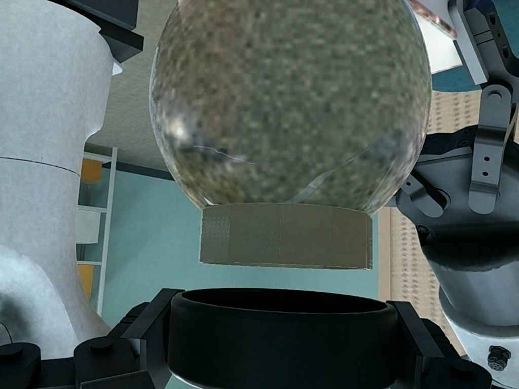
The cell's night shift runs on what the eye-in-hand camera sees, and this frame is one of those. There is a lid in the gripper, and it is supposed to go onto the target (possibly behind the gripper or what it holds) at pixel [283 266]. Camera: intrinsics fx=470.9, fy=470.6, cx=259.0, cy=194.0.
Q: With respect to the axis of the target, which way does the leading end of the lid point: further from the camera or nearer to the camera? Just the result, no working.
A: nearer
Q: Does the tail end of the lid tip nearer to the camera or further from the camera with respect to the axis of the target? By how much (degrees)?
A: 3.6 degrees further
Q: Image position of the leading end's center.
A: [283, 298]
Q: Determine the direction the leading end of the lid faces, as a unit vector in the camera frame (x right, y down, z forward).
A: [0.05, -0.99, 0.11]
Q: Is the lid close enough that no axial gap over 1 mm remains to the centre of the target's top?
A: no
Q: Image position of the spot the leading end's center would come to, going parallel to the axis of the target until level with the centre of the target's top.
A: [284, 265]
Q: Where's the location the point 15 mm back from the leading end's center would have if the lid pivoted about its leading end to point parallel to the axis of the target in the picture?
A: [281, 350]
